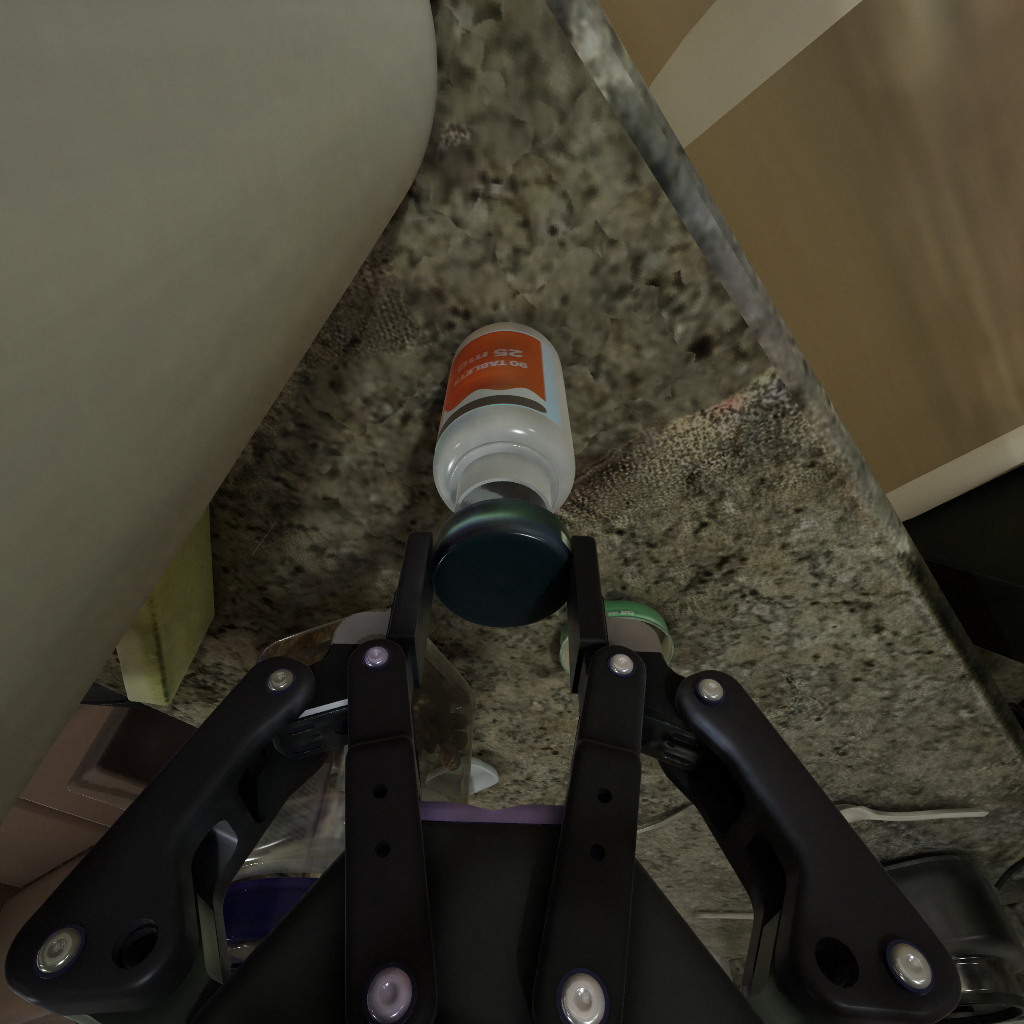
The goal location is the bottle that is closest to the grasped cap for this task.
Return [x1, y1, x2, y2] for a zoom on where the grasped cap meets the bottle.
[390, 360, 650, 620]
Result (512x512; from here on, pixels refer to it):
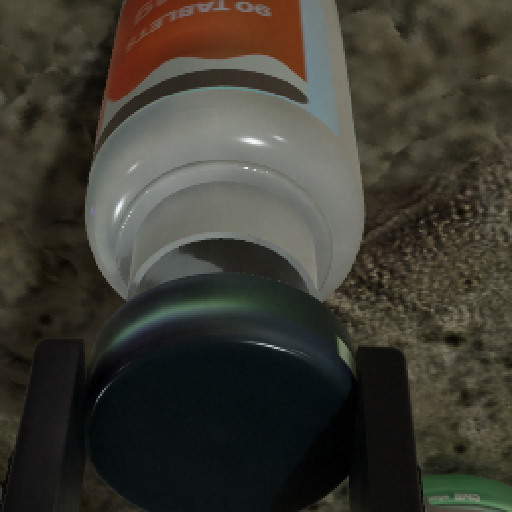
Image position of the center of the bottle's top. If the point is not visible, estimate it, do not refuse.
[222, 310]
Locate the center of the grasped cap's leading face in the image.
[223, 375]
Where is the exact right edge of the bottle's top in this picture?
[319, 312]
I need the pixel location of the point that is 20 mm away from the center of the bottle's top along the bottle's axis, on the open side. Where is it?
[220, 395]
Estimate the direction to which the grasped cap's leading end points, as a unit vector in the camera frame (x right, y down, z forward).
[-0.01, -0.64, 0.76]
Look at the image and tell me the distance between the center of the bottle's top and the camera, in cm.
18.7 cm
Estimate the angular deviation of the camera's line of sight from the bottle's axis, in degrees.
40.0°
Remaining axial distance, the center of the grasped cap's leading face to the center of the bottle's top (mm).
19 mm
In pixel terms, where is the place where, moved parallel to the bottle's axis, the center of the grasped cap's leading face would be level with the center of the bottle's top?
[225, 292]
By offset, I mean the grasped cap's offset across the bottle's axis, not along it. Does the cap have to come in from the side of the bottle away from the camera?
No
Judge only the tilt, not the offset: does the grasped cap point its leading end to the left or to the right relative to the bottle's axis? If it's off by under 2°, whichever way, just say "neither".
neither
